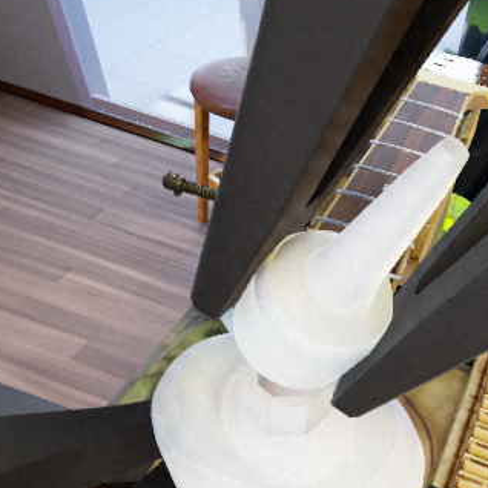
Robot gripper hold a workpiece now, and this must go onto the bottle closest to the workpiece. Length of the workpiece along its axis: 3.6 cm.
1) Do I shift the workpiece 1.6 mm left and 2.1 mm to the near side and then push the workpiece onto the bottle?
Not yet. Swing the workpiece's top 19 degrees left and 15 degrees to the far side, pivoting on its lower end. Then make that move, and slide it straight on.
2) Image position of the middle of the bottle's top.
(288, 367)
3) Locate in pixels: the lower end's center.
(300, 326)
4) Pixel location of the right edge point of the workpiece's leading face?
(359, 332)
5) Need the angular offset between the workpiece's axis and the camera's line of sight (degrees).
30 degrees
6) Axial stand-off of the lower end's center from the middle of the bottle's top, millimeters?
6.0 mm
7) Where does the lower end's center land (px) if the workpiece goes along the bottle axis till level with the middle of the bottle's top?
(300, 354)
